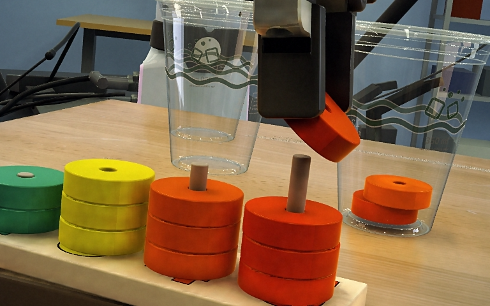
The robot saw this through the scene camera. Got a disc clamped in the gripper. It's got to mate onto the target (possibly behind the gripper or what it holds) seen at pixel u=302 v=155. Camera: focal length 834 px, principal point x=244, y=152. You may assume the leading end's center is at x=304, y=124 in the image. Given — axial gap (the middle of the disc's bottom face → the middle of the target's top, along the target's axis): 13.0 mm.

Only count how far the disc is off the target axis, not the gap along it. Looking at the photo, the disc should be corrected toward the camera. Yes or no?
No

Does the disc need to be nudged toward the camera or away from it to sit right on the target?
Away from it

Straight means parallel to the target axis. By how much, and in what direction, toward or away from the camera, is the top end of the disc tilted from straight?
8° toward the camera

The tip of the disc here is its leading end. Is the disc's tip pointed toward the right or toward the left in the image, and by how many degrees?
Toward the left, 39°

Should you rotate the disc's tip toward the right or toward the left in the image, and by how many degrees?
Toward the right, 39°
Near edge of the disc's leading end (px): x=298, y=136
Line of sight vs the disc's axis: 76°
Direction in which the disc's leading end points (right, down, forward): [-0.69, 0.65, 0.31]
